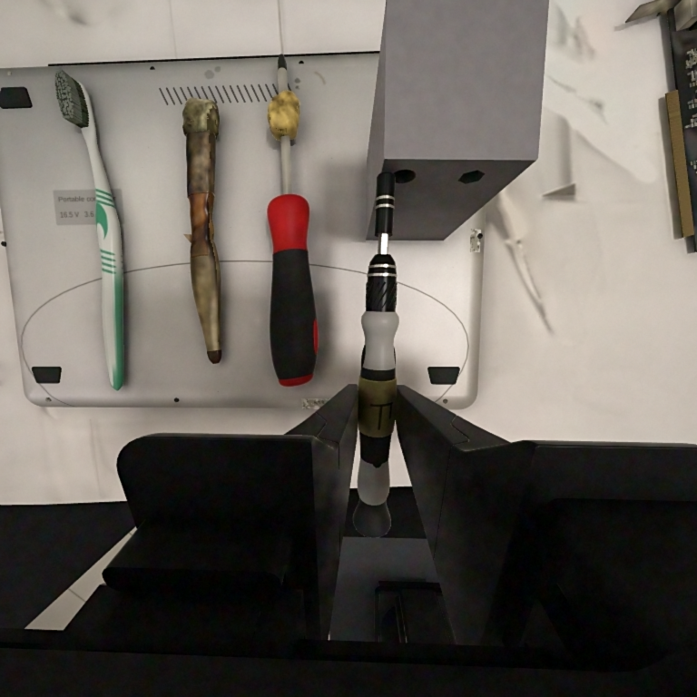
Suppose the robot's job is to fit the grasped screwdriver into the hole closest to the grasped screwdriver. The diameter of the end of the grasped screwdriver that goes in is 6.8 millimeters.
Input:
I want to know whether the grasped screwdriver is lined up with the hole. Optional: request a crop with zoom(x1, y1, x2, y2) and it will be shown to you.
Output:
zoom(310, 130, 470, 290)
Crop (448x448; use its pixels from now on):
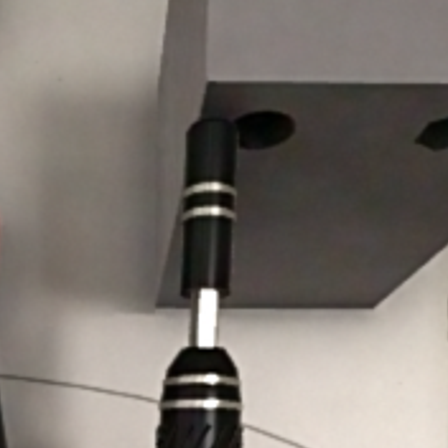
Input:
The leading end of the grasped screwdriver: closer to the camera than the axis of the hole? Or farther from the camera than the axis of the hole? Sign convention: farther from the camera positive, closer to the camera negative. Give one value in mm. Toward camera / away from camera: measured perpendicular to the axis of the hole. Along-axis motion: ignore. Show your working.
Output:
Leading end at (212, 129), hole at (260, 131)
Gap along the axis ≈ 1.6 mm
Pushed straight in, it lands at (212, 116)
Its miss has a component of 19.2 px closer to the camera
Scale that way ≈ 4.48 px/mm
Offset = 19.2 / 4.48 = 4.3 mm
=> -4.3
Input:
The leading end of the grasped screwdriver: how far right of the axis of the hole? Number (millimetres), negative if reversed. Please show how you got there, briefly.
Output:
Leading end at (212, 129), hole at (260, 131)
Gap along the axis ≈ 1.6 mm
Pushed straight in, it lands at (212, 116)
Its miss has a component of 48.4 px left
Scale that way ≈ 8.02 px/mm
Offset = 48.4 / 8.02 = 6.0 mm
=> -6.0
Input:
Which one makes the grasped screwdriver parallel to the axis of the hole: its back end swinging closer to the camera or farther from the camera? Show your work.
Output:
Leading end at (212, 129)
30 mm back along its center line: (201, 377)
If it were straight, that would be at (207, 374)
The difference has a component of 4.0 px farther from the camera
At about 1.75 px/mm, that's 4.0 / 1.75 = 2.3 mm
Its back end leans asin(2.3 / 30) = 4° that way, so its leading end points closer to the camera
=> closer
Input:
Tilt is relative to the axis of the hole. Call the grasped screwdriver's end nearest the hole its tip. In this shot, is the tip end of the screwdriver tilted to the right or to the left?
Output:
It's tilted to the right.
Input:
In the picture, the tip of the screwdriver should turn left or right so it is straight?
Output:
left
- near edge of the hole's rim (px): (261, 112)
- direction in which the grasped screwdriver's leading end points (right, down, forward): [0.02, -0.98, -0.17]
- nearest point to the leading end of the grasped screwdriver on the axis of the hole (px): (259, 143)
